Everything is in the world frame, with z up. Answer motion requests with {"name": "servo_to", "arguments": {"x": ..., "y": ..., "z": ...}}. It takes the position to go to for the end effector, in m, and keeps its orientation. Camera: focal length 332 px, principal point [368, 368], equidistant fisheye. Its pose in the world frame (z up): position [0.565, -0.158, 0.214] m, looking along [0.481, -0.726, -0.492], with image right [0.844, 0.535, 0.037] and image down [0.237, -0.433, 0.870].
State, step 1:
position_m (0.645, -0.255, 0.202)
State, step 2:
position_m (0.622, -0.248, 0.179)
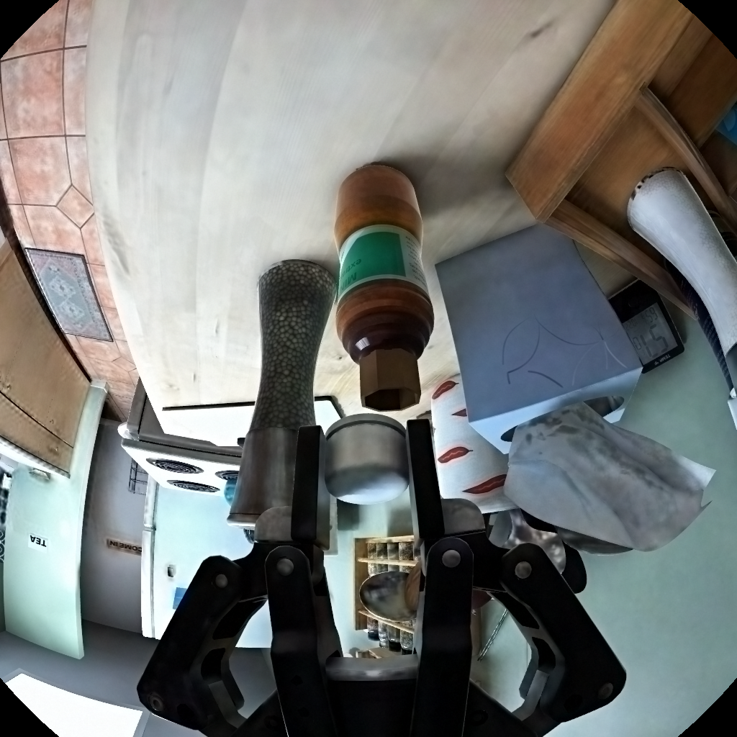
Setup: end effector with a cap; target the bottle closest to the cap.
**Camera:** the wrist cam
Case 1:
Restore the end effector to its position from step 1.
{"name": "servo_to", "arguments": {"x": 0.645, "y": -0.255, "z": 0.202}}
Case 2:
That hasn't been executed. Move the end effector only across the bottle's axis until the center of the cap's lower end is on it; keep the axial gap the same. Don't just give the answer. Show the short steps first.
Now at (0.622, -0.248, 0.179)
Move by (0.010, 0.003, 0.000)
x: 0.622 + 0.010 = 0.632
y: -0.248 + 0.003 = -0.245
z: 0.179 + 0.000 = 0.179
Answer: {"name": "servo_to", "arguments": {"x": 0.632, "y": -0.245, "z": 0.179}}
